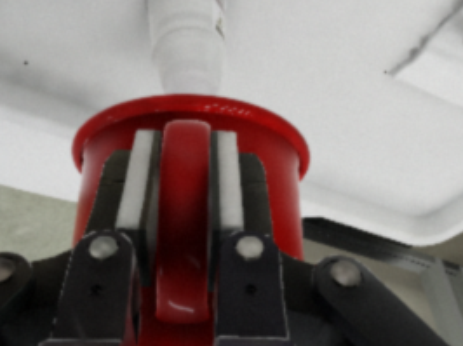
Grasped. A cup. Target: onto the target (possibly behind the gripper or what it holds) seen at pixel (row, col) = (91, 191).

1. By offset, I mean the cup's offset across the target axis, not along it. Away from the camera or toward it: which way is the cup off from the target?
toward

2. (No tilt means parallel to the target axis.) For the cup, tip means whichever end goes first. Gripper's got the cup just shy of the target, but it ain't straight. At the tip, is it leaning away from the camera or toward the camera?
Toward

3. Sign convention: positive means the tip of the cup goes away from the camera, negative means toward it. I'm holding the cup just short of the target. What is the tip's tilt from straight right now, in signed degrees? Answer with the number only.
-10

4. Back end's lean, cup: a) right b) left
b

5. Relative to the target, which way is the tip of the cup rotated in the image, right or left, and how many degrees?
Right, 4 degrees

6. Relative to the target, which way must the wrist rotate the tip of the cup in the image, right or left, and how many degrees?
Left, 4 degrees
